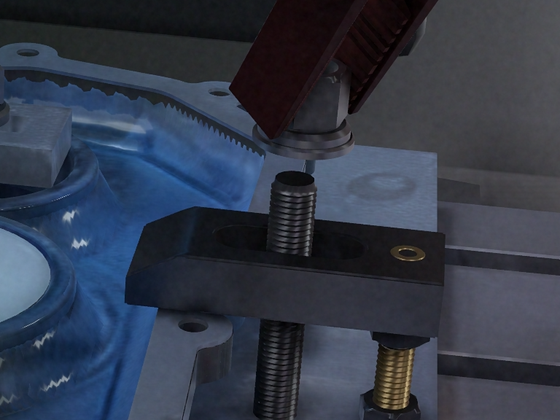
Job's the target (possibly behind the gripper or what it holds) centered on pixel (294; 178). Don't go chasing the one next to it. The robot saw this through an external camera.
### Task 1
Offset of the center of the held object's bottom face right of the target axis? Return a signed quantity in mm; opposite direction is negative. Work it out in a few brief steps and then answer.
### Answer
Lower end at x=303, y=140, target at x=294, y=178
Gap along the axis ≈ 15.5 mm
Pushed straight on, it lands at x=299, y=185
Its miss has a component of 4.8 px right
Scale that way ≈ 3.16 px/mm
Offset = 4.8 / 3.16 = 1.5 mm
Answer: 1.5

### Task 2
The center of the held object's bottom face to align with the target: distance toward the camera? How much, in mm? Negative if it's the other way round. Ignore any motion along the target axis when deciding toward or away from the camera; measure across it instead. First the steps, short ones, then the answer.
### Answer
Lower end at x=303, y=140, target at x=294, y=178
Gap along the axis ≈ 15.5 mm
Pushed straight on, it lands at x=299, y=185
Its miss has a component of 7.1 px toward the camera
Scale that way ≈ 1.23 px/mm
Offset = 7.1 / 1.23 = 5.8 mm
Answer: -5.8
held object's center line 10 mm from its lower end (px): x=305, y=110
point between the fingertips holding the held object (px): x=295, y=98
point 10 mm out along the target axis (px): x=297, y=149
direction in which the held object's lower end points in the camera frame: [-0.08, 0.91, 0.40]
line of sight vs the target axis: 67°
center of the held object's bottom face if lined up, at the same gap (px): x=298, y=133
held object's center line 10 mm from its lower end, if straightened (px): x=305, y=110
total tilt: 1°
